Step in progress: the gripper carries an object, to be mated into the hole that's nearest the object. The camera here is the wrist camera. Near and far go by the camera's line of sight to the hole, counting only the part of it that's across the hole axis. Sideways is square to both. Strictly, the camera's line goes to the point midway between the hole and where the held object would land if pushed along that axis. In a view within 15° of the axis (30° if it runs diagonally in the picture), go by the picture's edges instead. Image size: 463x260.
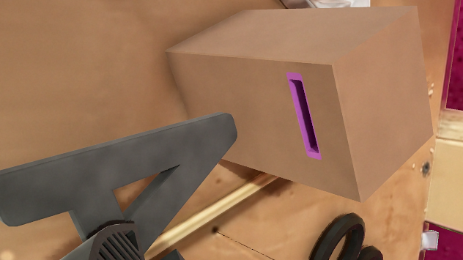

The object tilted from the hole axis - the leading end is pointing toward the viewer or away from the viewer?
Away
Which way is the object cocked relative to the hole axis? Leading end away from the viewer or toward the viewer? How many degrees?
5.3 deg away
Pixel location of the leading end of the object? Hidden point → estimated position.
(230, 123)
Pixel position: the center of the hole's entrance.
(304, 117)
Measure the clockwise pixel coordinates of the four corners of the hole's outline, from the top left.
(288, 79), (301, 80), (319, 153), (306, 150)
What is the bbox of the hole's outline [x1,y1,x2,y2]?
[288, 79, 319, 153]
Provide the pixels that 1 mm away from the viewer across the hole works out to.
2.3
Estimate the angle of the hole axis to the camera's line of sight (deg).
51.5
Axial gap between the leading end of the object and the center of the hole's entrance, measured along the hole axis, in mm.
21 mm
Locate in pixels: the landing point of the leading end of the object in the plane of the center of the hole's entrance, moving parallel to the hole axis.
(284, 87)
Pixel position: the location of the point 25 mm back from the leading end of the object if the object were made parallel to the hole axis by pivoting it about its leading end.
(153, 175)
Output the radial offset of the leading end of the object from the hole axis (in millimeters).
10
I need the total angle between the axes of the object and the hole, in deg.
5.4
